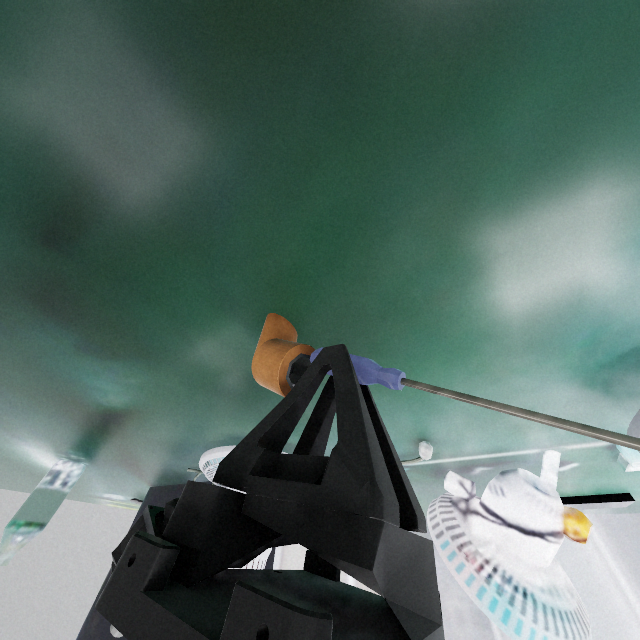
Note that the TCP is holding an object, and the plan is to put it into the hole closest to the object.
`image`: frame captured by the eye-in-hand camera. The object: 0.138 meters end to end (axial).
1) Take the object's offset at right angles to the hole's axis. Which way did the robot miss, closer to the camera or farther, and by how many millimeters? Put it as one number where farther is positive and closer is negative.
+6.2 mm
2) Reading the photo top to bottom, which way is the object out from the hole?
Toward the top
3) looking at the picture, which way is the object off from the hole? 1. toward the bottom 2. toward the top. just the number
2
